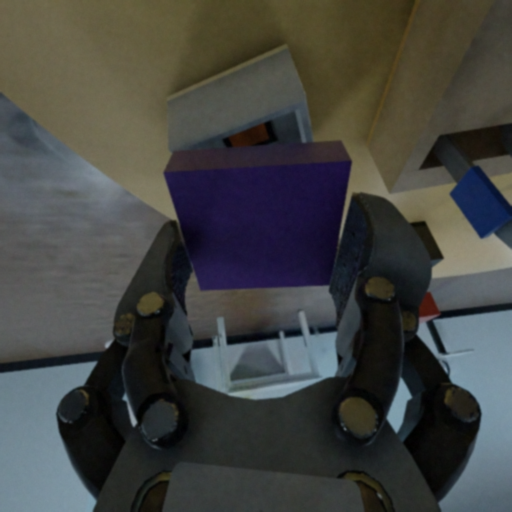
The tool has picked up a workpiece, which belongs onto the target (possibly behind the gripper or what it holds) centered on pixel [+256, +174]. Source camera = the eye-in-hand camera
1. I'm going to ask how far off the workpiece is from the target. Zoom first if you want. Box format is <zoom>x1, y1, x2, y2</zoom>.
<zoom>110, 0, 410, 300</zoom>
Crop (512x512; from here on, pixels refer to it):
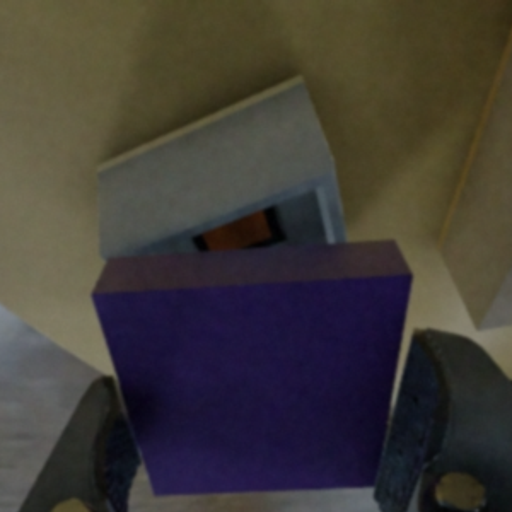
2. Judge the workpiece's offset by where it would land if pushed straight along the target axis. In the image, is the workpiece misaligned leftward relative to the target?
Yes
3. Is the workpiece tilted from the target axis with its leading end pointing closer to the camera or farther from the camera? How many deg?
20° farther
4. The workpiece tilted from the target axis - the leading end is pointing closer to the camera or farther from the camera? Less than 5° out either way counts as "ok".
farther
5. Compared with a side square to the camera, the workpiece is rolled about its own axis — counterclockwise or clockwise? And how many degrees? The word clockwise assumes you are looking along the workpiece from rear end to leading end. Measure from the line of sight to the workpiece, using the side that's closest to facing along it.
3° counterclockwise
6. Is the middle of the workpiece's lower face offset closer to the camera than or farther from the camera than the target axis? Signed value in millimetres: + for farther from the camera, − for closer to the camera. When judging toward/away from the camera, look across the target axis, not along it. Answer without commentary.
+7.4
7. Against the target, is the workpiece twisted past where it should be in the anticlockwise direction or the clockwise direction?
clockwise
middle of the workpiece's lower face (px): [257, 366]
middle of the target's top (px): [250, 296]
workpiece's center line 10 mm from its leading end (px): [257, 388]
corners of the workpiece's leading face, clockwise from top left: [107, 257], [395, 238], [367, 445], [161, 454]
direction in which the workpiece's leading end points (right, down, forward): [0.01, -0.69, 0.72]
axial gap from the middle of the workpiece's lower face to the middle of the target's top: 18.0 mm
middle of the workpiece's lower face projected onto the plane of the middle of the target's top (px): [247, 315]
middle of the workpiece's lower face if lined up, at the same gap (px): [261, 348]
